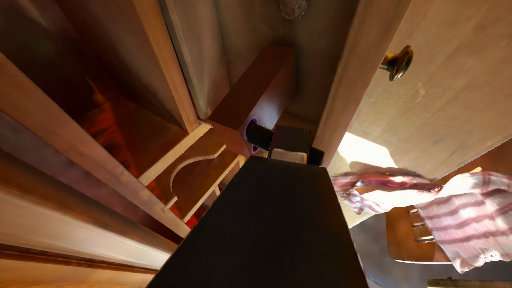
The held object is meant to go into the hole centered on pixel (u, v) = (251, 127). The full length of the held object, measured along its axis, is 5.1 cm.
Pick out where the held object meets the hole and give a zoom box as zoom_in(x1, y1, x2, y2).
zoom_in(180, 80, 330, 230)
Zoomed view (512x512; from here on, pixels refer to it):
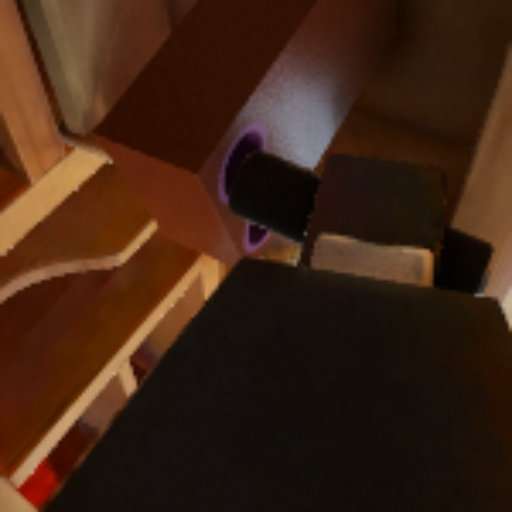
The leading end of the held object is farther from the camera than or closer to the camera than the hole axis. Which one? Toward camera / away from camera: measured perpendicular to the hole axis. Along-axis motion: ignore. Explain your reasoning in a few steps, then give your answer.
Leading end at [243, 180], hole at [243, 163]
Gap along the axis ≈ 5.6 mm
Pushed straight in, it lands at [220, 171]
Its miss has a component of 18.4 px closer to the camera
Scale that way ≈ 2.23 px/mm
Offset = 18.4 / 2.23 = 8.3 mm
Answer: Closer
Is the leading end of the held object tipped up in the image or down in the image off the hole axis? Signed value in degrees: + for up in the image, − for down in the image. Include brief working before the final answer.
Leading end at [243, 180]
50 mm back along its center line: [486, 276]
If it were straight, that would be at [486, 274]
The difference has a component of 2.9 px down in the image
At about 5.76 px/mm, that's 2.9 / 5.76 = 0.5 mm
Its back end leans asin(0.5 / 50) = 1° that way, so its leading end points up in the image
Answer: 1
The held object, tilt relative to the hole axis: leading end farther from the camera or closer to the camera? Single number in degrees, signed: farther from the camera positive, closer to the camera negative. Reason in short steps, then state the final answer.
If it were straight, the held object would be seen about 63° from end-on
It's seen about 68° from end-on
Its back end leans 68 - 63 = 5° farther from the camera, so its leading end points closer to the camera
Answer: -5
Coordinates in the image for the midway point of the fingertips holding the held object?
[378, 204]
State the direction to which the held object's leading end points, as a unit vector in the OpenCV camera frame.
[-0.87, -0.36, 0.34]
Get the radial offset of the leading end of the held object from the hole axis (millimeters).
8.9 mm
